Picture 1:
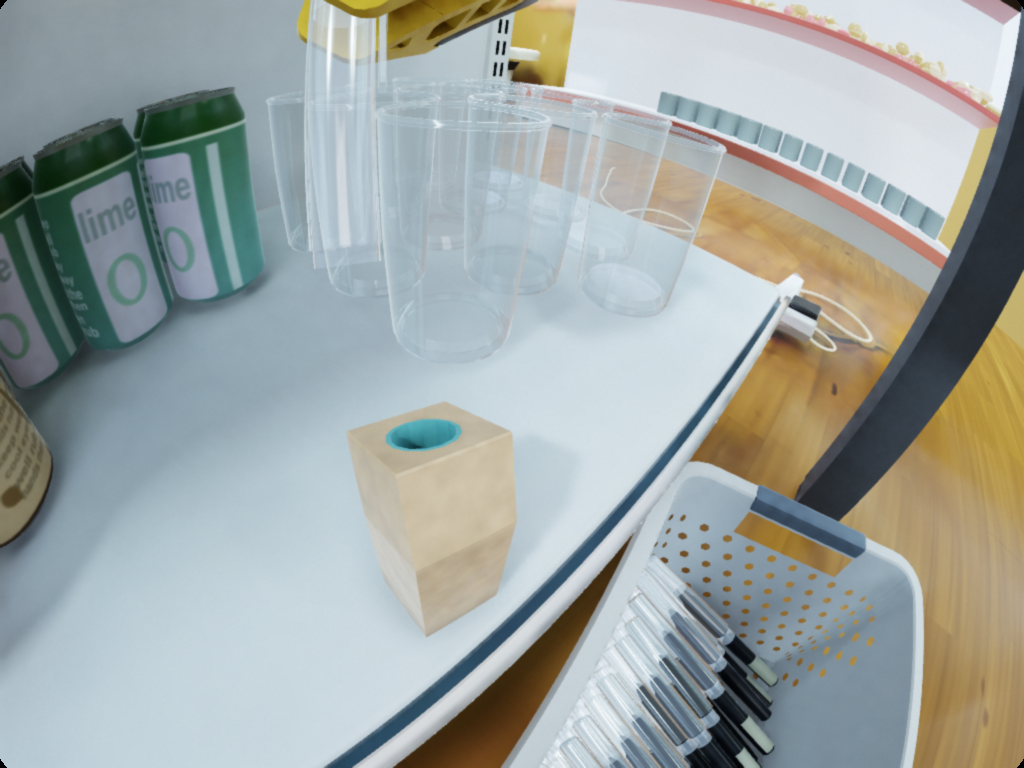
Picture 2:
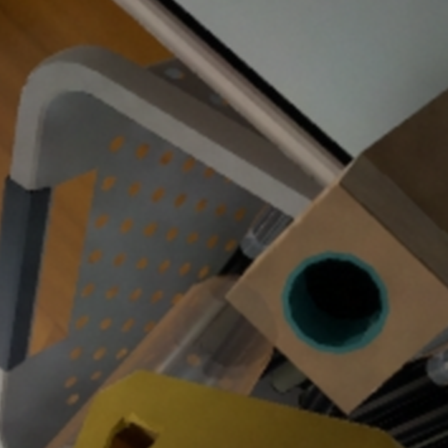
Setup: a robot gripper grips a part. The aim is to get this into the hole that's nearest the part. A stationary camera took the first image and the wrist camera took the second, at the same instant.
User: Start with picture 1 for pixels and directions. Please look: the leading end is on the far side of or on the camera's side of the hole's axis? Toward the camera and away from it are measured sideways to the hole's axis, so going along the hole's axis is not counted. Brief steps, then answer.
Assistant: Picture 1: leading end at x=347, y=264, hole at x=423, y=433
Picture 2: leading end at x=230, y=321, hole at x=334, y=303
Let g be the gap along the axis, d the offset away from picture 1's camera, and s the offset to the right in picture 1
s ≈ -9.6 mm
In picture 1 it looks 28.0 mm out along the axis: 0.92 g + 0.4 d + 0.03 s = 28.0
In picture 2 it looks 7.1 mm out along the axis: 0.34 g - 0.72 d + 0.6 s = 7.1
Solving: g = 32.0 mm, d = -2.8 mm
Answer: Camera's side
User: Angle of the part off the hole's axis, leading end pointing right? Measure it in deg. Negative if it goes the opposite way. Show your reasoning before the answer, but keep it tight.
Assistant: Leading end at x=347, y=264
30 mm back along its center line: x=340, y=88
If it were straight, that would be at x=339, y=88
The difference has a component of 0.6 px right
At about 6.09 px/mm, that's 0.6 / 6.09 = 0.1 mm
Its rear end leans asin(0.1 / 30) = 0° that way
Answer: 0
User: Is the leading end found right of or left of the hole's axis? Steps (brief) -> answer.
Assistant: Leading end at x=347, y=264, hole at x=423, y=433
Gap along the axis ≈ 31.9 mm
Pushed straight in, it lands at x=372, y=447
Its miss has a component of 52.5 px left
Scale that way ≈ 5.44 px/mm
Offset = 52.5 / 5.44 = 9.7 mm
Answer: Left
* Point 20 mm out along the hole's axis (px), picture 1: x=411, y=327
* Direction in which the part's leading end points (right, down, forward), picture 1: [0.04, 0.95, 0.31]
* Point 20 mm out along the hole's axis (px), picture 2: x=307, y=353
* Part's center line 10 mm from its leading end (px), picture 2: x=207, y=351
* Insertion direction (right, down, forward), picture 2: [0.32, -0.33, 0.89]
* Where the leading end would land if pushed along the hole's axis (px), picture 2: x=288, y=246
